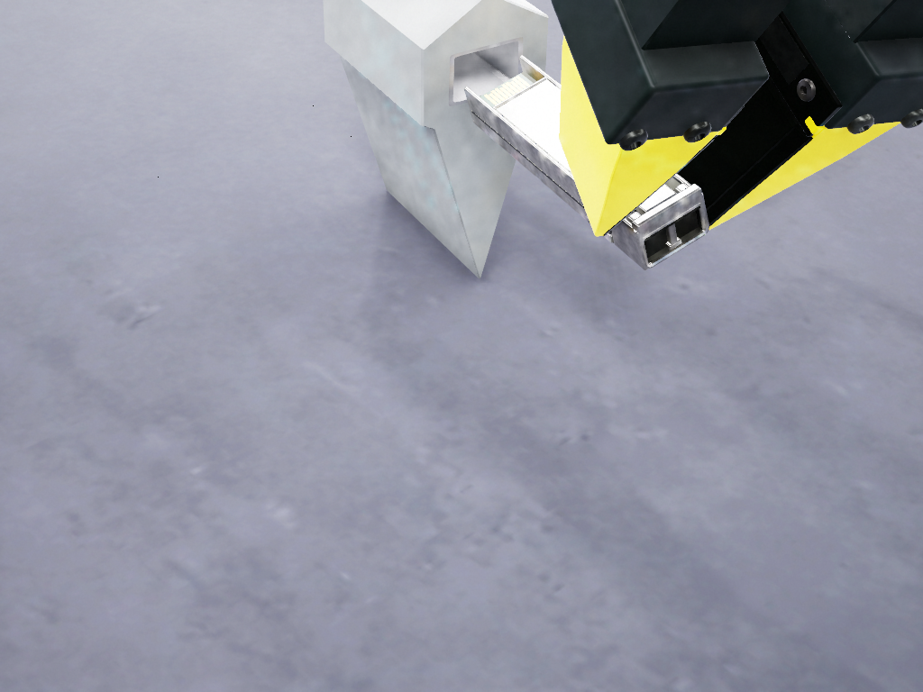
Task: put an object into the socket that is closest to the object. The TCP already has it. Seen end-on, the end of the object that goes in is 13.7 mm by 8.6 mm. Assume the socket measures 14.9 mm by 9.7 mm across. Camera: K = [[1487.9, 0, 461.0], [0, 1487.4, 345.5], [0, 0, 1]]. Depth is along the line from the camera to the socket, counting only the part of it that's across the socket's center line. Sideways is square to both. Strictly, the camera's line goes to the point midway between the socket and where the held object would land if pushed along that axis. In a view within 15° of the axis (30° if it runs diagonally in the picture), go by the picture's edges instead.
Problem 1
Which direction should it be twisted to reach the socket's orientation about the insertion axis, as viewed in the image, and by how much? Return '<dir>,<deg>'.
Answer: clockwise,17
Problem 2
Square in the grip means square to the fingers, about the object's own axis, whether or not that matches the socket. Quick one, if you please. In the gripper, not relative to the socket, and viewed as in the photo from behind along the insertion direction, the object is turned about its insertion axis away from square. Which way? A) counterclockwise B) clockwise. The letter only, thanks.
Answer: A
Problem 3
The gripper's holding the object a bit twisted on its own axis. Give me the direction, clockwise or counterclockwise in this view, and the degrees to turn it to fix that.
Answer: Clockwise, 27°
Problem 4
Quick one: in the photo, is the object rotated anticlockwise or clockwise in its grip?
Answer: It's rotated anticlockwise in its grip.
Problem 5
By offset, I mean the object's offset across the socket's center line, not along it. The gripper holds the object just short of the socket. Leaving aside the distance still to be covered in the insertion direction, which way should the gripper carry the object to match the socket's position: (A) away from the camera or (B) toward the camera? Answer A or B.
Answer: A
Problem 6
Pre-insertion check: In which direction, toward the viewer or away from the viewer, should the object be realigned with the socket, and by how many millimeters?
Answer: Away from the viewer, 2.9 mm
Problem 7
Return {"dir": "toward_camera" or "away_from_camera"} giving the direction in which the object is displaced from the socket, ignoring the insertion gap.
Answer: {"dir": "toward_camera"}
